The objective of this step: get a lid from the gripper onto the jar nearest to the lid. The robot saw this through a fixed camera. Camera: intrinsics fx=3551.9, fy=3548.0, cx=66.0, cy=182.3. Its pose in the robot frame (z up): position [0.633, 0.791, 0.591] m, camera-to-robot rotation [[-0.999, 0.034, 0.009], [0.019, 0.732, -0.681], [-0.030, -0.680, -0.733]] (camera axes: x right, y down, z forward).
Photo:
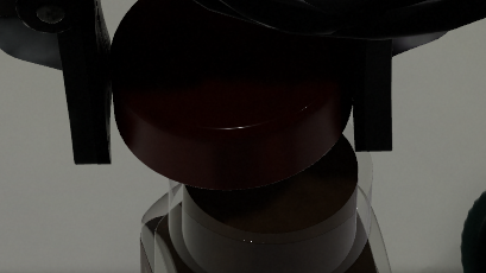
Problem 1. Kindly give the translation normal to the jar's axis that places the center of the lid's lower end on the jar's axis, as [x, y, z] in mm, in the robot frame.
[-6.7, 7.3, 0.0]
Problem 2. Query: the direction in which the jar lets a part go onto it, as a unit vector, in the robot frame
[0.00, 0.00, -1.00]
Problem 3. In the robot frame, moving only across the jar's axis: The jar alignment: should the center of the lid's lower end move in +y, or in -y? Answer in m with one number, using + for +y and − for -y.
0.007
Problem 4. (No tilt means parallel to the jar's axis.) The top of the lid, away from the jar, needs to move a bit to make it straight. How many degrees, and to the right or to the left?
3° to the right
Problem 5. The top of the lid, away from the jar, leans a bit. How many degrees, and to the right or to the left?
3° to the left
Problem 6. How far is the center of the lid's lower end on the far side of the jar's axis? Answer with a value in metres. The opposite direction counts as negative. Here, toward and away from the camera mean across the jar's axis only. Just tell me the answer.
0.007
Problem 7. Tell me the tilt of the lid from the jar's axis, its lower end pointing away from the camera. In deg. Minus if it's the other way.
2
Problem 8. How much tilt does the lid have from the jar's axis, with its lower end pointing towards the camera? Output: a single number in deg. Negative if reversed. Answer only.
-2
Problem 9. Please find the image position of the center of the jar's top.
[270, 168]
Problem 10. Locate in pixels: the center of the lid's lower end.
[233, 101]
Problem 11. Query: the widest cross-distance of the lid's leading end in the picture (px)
239
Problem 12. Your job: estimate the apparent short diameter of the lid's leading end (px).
175
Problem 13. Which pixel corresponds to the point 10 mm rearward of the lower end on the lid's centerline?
[230, 65]
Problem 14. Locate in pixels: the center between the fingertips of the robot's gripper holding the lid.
[234, 131]
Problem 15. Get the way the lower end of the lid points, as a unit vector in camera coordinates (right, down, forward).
[0.09, 0.65, 0.76]
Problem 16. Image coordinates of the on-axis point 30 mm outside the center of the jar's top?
[272, 54]
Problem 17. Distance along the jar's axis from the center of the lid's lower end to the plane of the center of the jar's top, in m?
0.011 m
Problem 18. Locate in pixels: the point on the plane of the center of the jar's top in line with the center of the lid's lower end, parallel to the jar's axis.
[232, 140]
